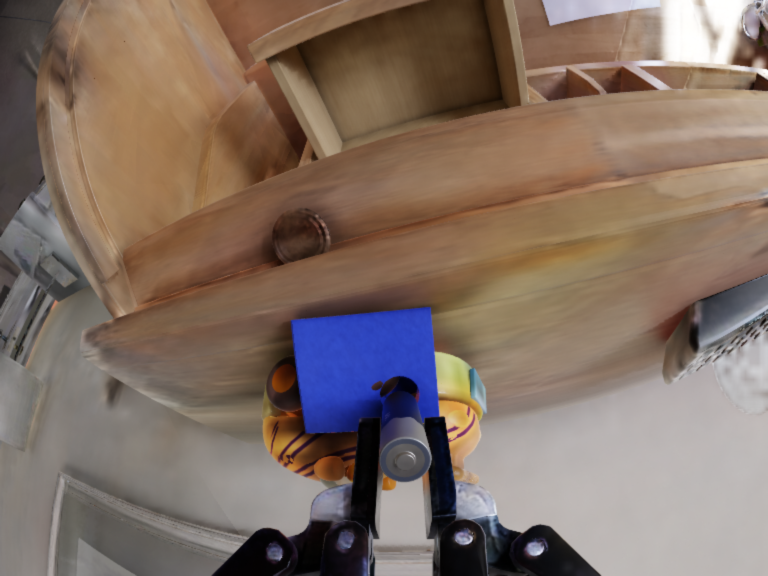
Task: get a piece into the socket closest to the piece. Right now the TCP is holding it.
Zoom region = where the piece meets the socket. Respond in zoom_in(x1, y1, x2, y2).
zoom_in(320, 350, 440, 470)
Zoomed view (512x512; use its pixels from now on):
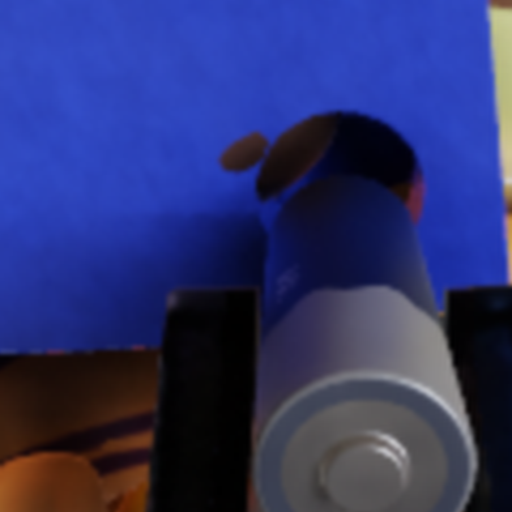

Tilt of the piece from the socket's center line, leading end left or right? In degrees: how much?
0°

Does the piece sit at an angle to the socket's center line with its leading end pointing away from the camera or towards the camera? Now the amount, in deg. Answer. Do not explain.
away, 1°

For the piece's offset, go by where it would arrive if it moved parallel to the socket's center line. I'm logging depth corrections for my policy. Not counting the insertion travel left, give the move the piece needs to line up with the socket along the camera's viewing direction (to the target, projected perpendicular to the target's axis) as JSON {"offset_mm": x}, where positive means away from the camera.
{"offset_mm": -4.7}

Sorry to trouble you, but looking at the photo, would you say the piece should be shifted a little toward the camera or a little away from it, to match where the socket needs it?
toward

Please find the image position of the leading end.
(342, 244)

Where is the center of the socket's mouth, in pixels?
(340, 192)

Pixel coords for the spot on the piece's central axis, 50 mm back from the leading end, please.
(363, 478)

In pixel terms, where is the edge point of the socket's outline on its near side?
(334, 111)

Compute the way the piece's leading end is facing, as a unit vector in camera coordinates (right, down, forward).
[0.02, 0.05, 1.00]

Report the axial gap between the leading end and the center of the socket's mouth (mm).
2.0 mm

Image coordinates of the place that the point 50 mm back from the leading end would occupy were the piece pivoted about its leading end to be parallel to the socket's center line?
(358, 490)
